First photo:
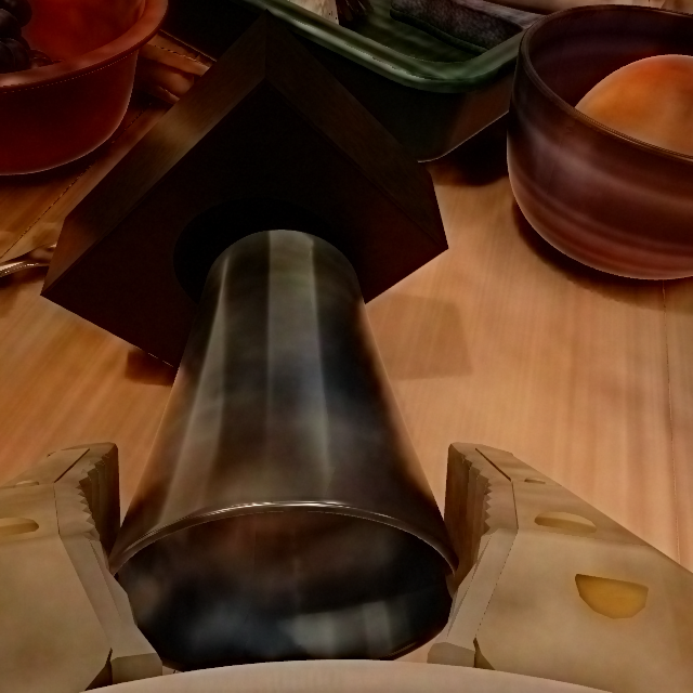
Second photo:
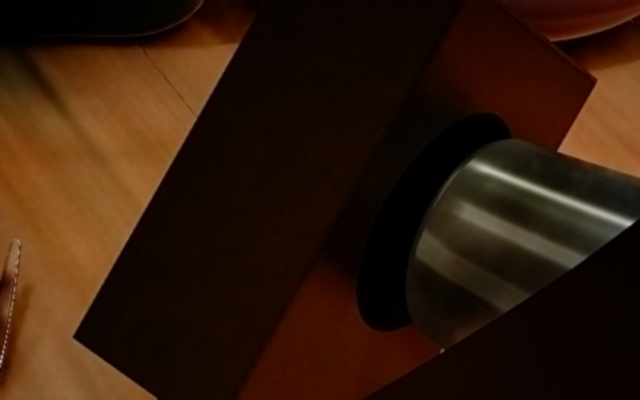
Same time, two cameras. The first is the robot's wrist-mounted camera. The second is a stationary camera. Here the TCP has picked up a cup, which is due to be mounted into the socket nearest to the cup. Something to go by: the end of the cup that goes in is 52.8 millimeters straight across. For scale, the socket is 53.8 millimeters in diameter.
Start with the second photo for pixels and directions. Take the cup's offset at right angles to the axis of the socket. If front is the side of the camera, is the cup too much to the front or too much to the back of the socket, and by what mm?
Too much to the back, 8.8 mm.

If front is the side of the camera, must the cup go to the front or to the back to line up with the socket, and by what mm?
To the front, 8.8 mm.

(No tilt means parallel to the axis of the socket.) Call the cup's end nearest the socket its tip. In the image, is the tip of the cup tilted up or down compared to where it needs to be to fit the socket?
down

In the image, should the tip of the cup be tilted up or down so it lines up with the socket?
up

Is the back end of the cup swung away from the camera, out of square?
No

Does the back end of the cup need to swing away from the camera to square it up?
Yes

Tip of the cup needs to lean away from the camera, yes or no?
No
